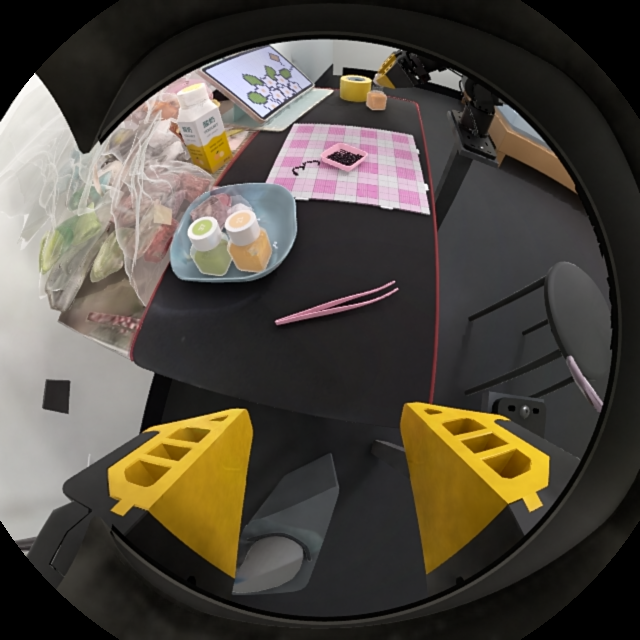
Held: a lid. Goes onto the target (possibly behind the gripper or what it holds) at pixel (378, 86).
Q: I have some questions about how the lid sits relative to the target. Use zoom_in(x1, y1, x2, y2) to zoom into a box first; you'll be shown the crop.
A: zoom_in(340, 40, 440, 140)
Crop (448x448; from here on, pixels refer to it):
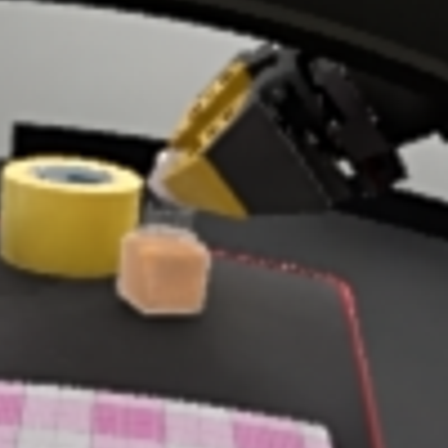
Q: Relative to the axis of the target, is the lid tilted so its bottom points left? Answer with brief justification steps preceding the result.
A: Bottom at (178, 194)
10 mm back along its center line: (185, 177)
If it were straight, that would be at (180, 175)
The difference has a component of 5.1 px right
At about 2.28 px/mm, that's 5.1 / 2.28 = 2.2 mm
Its top leans asin(2.2 / 10) = 13° that way, so its bottom points left
Final answer: Yes
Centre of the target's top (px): (170, 207)
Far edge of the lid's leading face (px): (180, 184)
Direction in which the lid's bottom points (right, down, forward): [-0.18, 0.20, 0.96]
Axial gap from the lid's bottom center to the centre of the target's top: 6.5 mm
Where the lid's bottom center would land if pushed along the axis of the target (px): (177, 206)
